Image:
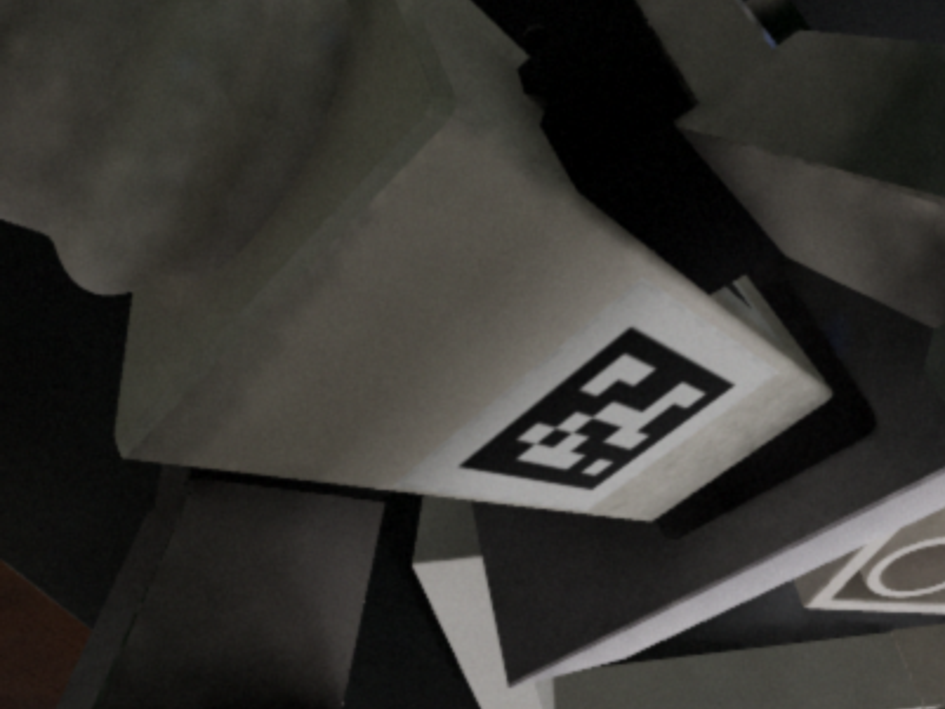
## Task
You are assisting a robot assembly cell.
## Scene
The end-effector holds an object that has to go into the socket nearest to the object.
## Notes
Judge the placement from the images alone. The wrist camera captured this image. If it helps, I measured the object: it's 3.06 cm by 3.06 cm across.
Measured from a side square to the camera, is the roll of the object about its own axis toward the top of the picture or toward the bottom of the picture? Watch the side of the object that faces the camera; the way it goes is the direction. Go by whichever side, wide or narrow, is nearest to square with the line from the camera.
Down
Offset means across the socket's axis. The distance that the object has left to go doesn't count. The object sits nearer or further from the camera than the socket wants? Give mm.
Further, 2.7 mm.
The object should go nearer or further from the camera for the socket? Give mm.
Nearer, 2.7 mm.
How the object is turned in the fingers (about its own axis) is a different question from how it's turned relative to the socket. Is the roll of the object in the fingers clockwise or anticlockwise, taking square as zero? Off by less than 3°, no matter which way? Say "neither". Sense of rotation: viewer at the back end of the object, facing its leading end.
Anticlockwise
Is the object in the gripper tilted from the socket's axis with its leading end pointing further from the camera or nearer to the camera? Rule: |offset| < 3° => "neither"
neither
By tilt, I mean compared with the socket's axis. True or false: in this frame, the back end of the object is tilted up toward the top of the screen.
True
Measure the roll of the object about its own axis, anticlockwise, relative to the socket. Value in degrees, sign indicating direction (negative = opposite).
5
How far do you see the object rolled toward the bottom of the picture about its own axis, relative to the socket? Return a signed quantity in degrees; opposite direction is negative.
-5
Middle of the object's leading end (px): (685, 371)
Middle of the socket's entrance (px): (712, 380)
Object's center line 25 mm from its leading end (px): (582, 317)
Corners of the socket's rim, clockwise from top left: (592, 348), (755, 227), (883, 427), (666, 545)
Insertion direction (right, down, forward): [0.60, 0.30, 0.74]
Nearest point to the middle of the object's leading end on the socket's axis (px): (702, 376)
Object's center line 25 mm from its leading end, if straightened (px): (574, 327)
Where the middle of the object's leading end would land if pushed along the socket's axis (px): (696, 376)
